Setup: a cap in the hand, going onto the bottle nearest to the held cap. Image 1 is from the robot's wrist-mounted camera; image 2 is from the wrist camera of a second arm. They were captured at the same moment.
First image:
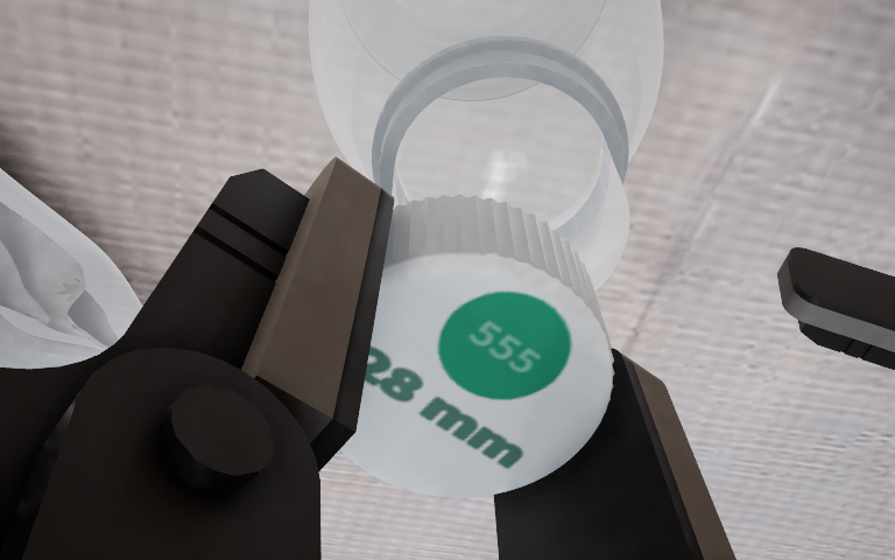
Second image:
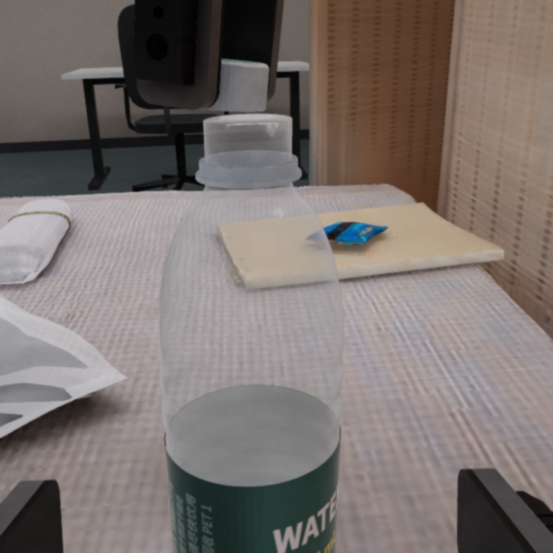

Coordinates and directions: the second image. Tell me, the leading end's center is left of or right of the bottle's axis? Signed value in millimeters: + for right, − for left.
-10

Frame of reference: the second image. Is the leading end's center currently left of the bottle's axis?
yes

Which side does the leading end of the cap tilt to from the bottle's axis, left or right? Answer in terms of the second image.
left

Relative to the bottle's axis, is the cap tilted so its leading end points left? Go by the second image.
yes

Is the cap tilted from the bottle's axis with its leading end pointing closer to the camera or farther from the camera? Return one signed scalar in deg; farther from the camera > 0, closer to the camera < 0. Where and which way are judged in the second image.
-1

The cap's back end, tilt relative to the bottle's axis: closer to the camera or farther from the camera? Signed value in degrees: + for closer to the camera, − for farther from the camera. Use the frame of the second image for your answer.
-1

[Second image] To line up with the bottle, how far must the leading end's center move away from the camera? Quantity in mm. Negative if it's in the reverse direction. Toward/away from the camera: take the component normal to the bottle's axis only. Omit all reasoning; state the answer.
-4

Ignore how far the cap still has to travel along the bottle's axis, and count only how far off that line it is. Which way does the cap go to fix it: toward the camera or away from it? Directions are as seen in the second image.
Toward the camera, 4 mm.
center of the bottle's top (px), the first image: (508, 233)
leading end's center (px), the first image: (456, 319)
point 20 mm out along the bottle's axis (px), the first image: (519, 361)
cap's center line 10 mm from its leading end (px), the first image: (456, 375)
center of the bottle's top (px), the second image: (247, 119)
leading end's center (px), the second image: (213, 105)
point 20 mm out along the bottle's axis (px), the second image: (244, 46)
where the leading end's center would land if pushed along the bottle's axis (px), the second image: (214, 118)
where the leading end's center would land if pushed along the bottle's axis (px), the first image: (456, 298)
